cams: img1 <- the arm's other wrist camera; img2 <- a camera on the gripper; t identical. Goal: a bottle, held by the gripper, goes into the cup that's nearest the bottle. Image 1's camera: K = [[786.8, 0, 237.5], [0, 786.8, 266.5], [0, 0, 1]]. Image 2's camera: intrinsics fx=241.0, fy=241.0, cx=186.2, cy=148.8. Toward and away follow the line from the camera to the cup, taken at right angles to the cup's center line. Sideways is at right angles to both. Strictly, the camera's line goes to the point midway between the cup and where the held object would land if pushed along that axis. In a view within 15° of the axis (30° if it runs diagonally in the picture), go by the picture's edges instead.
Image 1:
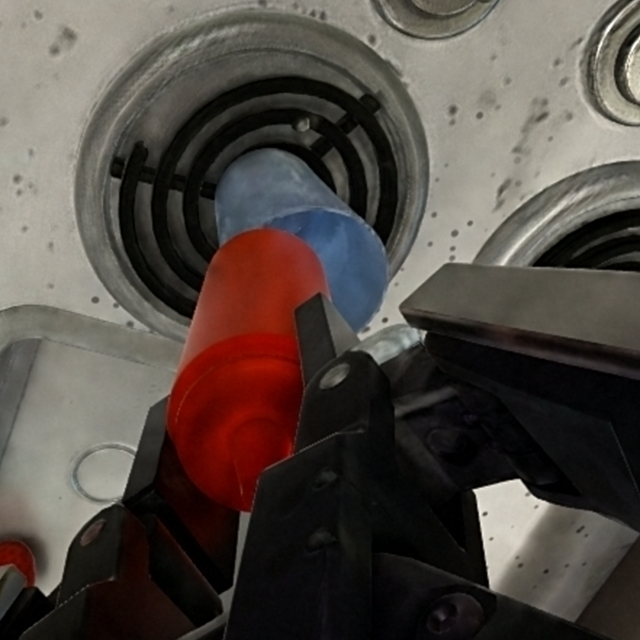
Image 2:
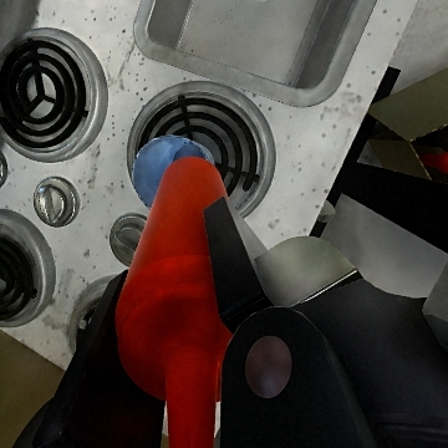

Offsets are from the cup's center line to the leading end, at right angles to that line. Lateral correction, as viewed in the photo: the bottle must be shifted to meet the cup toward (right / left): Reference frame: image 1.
Right

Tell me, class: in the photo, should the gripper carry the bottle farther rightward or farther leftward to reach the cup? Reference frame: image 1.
It should carry it farther rightward.

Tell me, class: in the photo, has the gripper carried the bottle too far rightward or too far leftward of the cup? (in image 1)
It has carried it too far leftward.

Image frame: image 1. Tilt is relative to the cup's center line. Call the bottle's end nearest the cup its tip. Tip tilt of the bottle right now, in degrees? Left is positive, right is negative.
-6°

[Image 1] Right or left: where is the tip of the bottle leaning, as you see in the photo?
right

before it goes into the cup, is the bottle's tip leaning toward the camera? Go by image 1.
no

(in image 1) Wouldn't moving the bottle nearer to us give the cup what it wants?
No

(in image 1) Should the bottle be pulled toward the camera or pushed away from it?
pushed

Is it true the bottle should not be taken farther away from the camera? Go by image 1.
No
